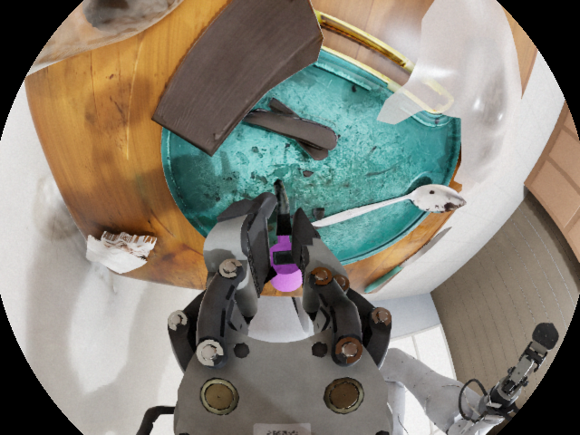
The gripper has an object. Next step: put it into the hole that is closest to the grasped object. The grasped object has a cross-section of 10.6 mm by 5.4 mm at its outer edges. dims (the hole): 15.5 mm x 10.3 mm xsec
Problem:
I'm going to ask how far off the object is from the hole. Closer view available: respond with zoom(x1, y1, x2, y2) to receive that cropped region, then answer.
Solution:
zoom(240, 150, 370, 280)
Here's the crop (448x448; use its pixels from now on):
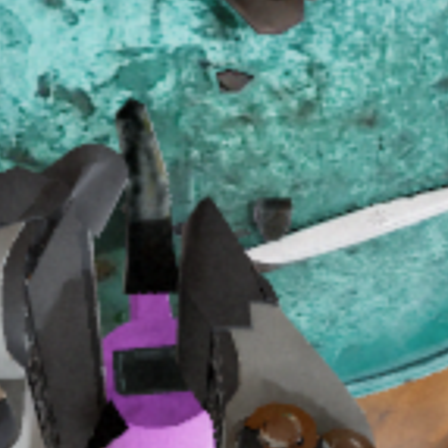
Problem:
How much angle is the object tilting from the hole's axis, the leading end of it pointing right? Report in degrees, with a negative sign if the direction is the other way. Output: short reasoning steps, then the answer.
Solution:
Leading end at (151, 288)
30 mm back along its center line: (139, 153)
If it were straight, that would be at (144, 166)
The difference has a component of 4.5 px left
At about 6.21 px/mm, that's 4.5 / 6.21 = 0.7 mm
Its back end leans asin(0.7 / 30) = 1° that way, so its leading end points right
Final answer: 1
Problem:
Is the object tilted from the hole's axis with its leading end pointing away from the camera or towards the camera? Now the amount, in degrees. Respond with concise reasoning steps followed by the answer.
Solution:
Leading end at (151, 288)
30 mm back along its center line: (139, 153)
If it were straight, that would be at (144, 166)
The difference has a component of 14.6 px away from the camera
At about 3.96 px/mm, that's 14.6 / 3.96 = 3.7 mm
Its back end leans asin(3.7 / 30) = 7° that way, so its leading end points towards the camera
Final answer: Towards, 7°
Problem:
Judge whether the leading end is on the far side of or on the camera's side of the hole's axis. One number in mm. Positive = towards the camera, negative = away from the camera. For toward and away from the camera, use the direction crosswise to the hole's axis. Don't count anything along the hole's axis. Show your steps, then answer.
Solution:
Leading end at (151, 288), hole at (156, 369)
Gap along the axis ≈ 27.7 mm
Pushed straight in, it lands at (156, 369)
Its miss has a component of 0.6 px away from the camera
Scale that way ≈ 3.79 px/mm
Offset = 0.6 / 3.79 = 0.2 mm
Final answer: -0.2
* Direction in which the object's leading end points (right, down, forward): [0.05, 0.78, 0.62]
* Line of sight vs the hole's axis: 33°
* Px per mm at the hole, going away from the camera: 3.8
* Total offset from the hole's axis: 0.2 mm
